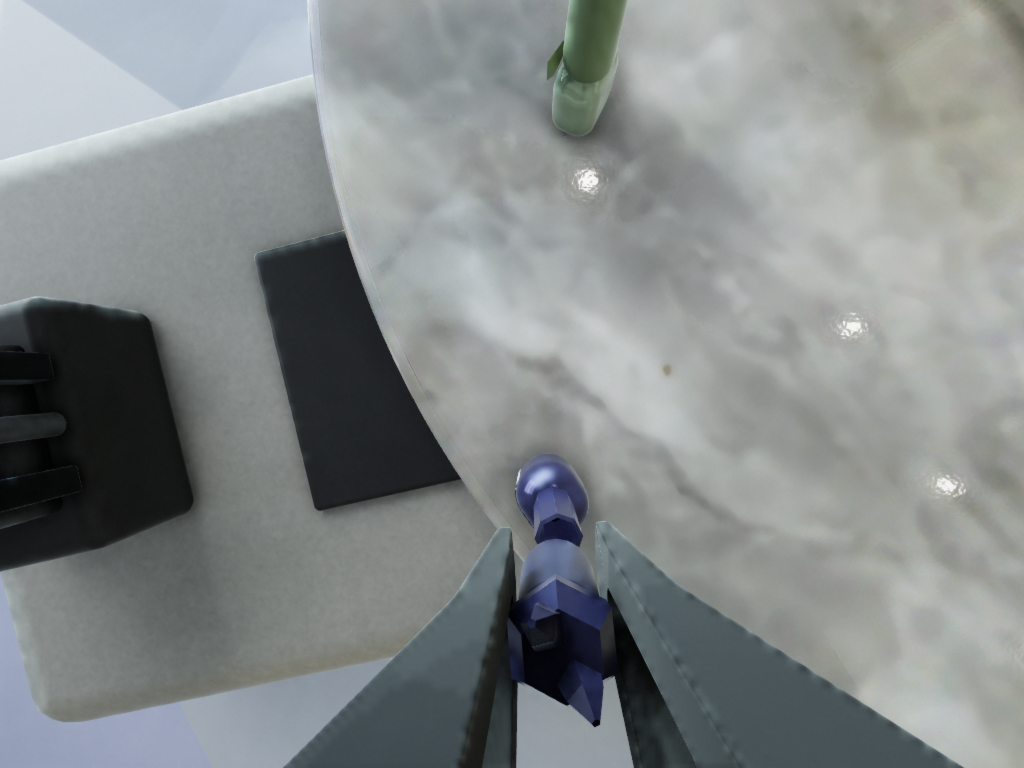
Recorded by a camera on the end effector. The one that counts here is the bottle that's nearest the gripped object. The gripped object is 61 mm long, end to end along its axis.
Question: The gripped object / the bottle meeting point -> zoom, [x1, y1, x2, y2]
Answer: [370, 430, 690, 750]
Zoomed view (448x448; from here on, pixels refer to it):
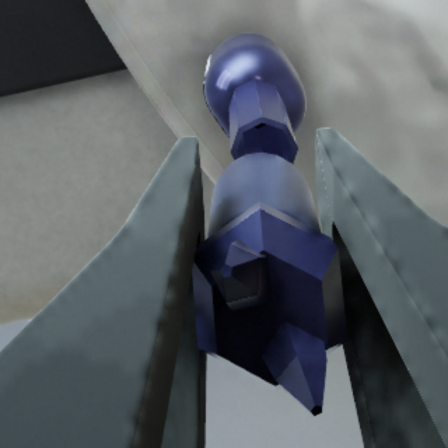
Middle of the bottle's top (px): (264, 150)
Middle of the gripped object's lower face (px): (261, 203)
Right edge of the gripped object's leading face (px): (312, 198)
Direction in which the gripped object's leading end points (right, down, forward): [0.08, 0.14, 0.99]
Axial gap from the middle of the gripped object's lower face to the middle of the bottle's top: 20.8 mm
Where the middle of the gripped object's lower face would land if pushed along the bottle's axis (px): (257, 166)
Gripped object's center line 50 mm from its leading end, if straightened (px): (279, 364)
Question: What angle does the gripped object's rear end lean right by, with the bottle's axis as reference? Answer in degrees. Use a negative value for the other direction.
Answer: 0
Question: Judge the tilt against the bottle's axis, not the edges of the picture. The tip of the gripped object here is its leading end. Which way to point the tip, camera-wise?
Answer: Toward the camera.
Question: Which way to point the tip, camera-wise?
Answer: Toward the camera.
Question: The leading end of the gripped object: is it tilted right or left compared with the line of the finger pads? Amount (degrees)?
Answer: Right, 2°
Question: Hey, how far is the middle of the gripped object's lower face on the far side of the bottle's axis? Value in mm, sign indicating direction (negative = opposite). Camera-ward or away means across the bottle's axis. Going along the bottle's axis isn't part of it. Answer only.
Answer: 3.7
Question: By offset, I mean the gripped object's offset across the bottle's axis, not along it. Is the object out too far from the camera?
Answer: Yes
